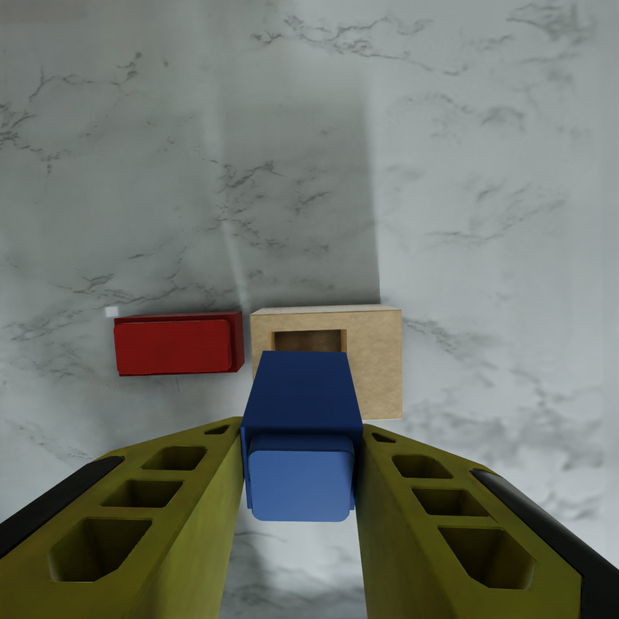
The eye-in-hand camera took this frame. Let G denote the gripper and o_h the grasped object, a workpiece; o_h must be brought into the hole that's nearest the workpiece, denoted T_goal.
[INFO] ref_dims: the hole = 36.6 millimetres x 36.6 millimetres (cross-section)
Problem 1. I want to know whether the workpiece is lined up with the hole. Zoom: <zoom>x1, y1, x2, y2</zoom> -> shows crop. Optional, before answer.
<zoom>100, 270, 390, 560</zoom>
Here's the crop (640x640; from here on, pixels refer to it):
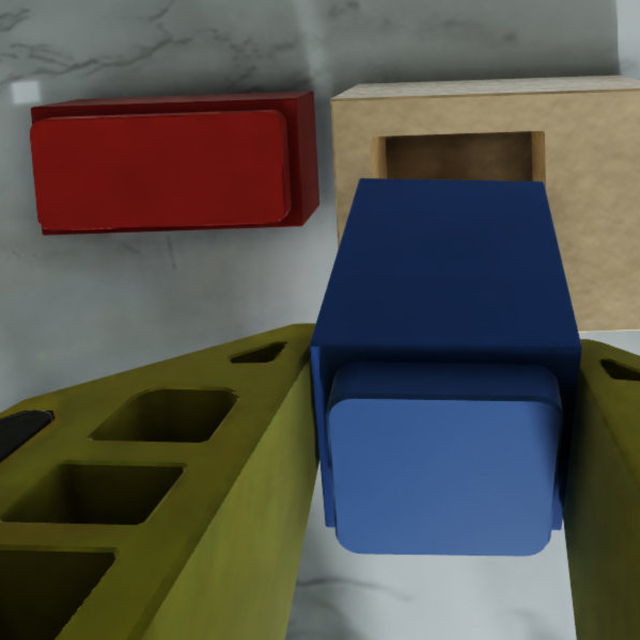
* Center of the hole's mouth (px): (460, 219)
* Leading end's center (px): (450, 256)
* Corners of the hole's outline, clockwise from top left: (370, 136), (544, 130), (548, 299), (377, 305)
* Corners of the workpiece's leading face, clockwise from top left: (359, 177), (544, 180), (532, 327), (365, 324)
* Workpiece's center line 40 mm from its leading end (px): (444, 457)
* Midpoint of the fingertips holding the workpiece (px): (444, 346)
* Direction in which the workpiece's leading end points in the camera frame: [0.00, -0.37, 0.93]
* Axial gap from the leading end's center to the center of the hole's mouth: 21 mm
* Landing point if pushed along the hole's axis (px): (451, 221)
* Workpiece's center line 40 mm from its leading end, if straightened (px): (445, 374)
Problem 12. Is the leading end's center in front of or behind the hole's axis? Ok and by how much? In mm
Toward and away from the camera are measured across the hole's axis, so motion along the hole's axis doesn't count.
Behind, 1 mm
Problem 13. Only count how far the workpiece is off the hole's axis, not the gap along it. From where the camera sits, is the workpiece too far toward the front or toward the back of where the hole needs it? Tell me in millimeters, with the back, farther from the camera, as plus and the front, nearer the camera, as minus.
+1 mm
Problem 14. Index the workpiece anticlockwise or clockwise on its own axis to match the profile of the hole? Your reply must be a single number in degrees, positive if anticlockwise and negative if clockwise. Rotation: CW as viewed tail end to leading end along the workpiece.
3.1
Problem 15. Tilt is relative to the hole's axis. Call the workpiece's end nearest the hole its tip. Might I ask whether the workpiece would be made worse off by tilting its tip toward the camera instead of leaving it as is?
Yes
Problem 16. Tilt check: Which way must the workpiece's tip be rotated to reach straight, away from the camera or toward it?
The tip must be rotated 16.7° away from the camera.
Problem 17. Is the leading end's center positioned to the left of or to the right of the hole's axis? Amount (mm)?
Left, 2 mm
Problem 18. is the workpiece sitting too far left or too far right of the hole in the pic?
too far left
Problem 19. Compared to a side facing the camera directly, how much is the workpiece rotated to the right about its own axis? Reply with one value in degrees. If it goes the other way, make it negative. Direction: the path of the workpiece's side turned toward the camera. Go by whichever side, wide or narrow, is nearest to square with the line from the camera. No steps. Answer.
-0.7
